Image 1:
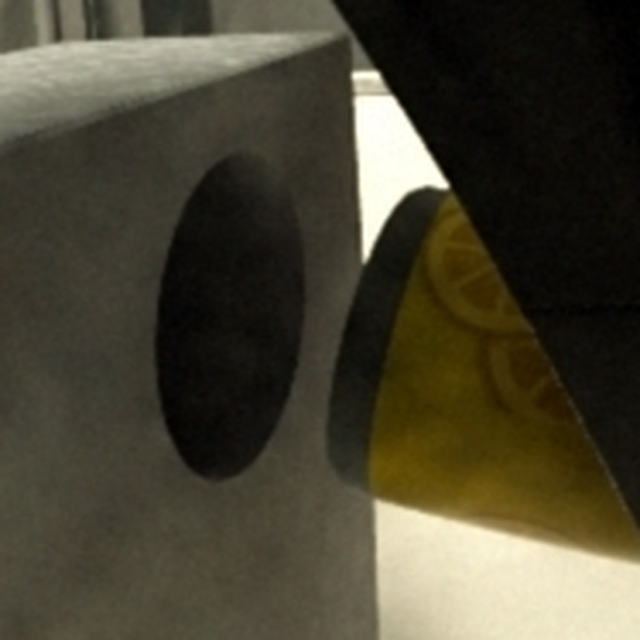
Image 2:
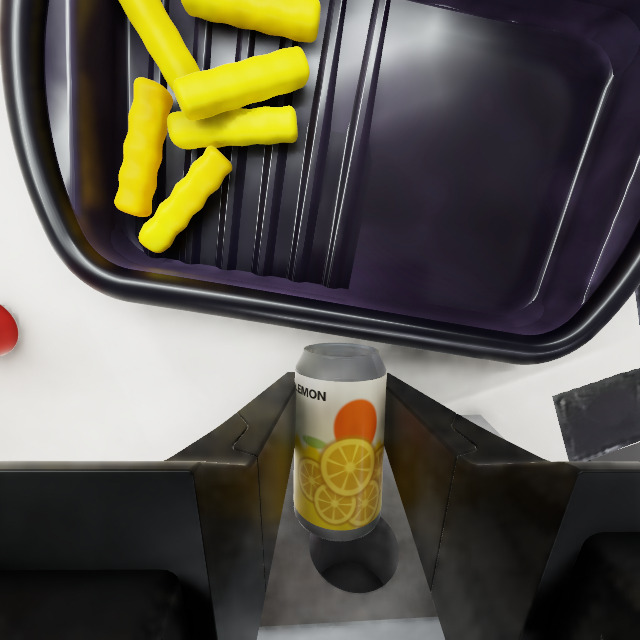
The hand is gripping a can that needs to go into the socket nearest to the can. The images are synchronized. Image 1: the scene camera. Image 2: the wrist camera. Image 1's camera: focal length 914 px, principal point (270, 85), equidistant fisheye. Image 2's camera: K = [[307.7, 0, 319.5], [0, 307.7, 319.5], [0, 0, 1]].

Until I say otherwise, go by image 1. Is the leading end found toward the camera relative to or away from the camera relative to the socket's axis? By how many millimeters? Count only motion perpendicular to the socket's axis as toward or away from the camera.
away, 6.1 mm
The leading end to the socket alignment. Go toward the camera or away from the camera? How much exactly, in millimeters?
toward, 6.1 mm
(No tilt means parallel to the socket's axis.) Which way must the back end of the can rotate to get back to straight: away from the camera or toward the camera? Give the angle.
Toward the camera, 3°
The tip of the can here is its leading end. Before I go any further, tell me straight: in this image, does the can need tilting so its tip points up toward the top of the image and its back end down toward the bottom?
No
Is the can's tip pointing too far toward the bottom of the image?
No
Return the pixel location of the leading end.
(383, 336)
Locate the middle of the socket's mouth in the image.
(242, 317)
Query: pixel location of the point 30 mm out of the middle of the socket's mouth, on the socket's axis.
(592, 343)
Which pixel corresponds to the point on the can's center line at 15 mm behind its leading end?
(546, 375)
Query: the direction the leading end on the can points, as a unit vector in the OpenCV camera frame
[-0.90, -0.16, 0.40]
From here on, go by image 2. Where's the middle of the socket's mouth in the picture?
(353, 543)
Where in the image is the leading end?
(336, 508)
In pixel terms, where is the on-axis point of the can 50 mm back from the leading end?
(340, 357)
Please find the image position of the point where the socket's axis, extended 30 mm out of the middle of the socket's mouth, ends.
(356, 465)
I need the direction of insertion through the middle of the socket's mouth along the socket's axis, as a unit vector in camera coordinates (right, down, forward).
[-0.01, 0.97, 0.26]
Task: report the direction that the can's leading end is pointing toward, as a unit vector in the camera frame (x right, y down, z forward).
[-0.02, 1.00, 0.09]
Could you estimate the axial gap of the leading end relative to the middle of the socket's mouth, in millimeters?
11.1 mm
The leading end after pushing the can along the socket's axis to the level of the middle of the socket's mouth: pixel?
(336, 535)
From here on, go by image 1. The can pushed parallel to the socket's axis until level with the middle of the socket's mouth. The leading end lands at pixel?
(269, 325)
